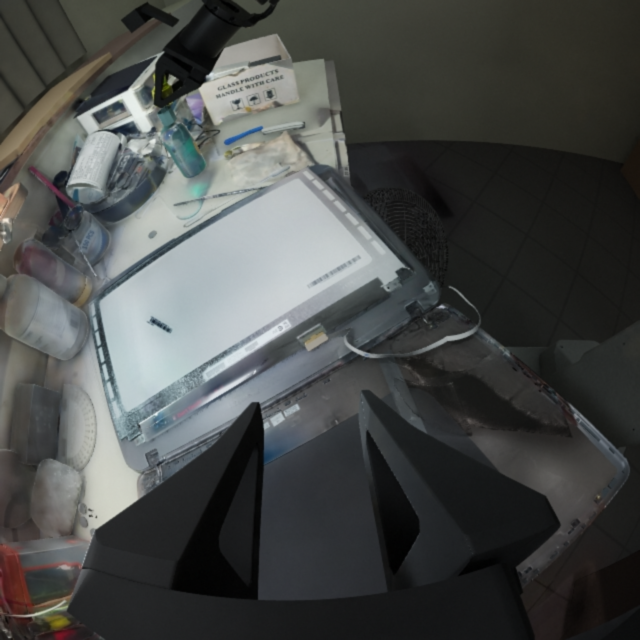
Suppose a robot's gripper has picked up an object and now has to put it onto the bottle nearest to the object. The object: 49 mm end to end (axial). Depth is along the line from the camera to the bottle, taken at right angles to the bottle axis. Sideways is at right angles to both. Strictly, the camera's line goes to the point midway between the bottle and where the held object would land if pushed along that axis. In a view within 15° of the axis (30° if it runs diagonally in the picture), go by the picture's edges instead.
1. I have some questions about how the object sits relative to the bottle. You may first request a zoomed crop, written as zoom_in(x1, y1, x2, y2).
zoom_in(100, 50, 200, 150)
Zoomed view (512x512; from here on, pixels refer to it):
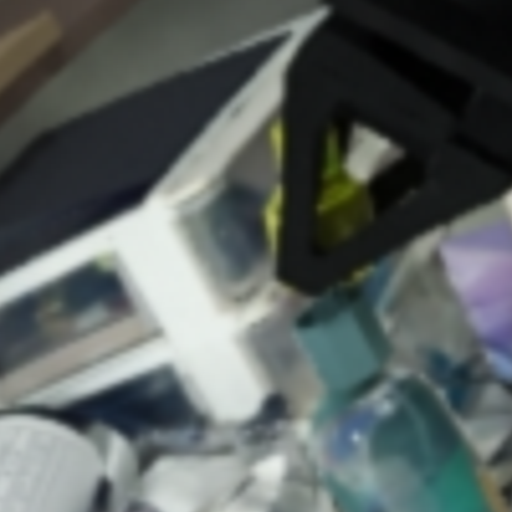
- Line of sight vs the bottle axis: 70 degrees
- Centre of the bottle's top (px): (327, 308)

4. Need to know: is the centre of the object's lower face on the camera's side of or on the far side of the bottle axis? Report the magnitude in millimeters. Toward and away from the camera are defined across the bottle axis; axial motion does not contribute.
Unclear from this view: probably between 17 mm to the camera's side and 3 mm to the far side. I'd look again from closer, or from another side.
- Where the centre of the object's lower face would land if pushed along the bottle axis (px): (344, 297)

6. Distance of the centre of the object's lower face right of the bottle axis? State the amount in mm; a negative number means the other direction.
+6
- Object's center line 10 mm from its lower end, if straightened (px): (316, 242)
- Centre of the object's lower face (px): (330, 270)
